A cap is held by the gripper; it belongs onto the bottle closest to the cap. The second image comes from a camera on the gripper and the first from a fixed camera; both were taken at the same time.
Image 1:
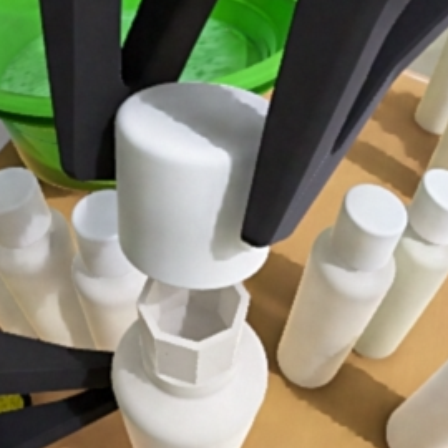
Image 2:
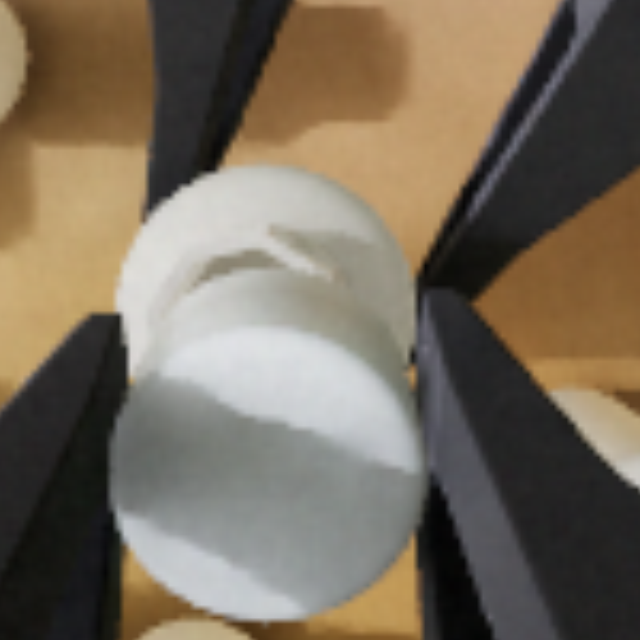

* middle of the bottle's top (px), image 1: (192, 298)
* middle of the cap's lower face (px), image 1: (193, 236)
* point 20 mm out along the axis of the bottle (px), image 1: (195, 223)
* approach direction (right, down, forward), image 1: [0.02, 0.47, 0.88]
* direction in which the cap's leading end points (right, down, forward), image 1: [-0.04, 0.61, 0.79]
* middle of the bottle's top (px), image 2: (245, 331)
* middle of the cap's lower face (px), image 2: (272, 398)
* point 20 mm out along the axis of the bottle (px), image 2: (227, 348)
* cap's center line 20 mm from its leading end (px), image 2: (267, 472)
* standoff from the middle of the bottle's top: 9.4 mm
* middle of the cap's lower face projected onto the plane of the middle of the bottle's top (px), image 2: (278, 387)
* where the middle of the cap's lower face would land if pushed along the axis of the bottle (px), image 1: (193, 269)
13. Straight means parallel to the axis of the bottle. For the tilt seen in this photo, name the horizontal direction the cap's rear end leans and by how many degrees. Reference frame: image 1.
Right, 3.1°
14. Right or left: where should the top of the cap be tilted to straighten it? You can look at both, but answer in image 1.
left
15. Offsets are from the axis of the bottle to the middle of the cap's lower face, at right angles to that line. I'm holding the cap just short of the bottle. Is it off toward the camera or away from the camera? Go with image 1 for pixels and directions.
It's off away from the camera.
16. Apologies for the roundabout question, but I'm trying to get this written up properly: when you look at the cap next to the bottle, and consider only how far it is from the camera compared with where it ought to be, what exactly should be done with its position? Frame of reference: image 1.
Move it closer to the camera
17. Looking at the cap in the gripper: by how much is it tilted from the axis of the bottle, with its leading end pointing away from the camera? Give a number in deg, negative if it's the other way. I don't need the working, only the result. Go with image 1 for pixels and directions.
-9.6
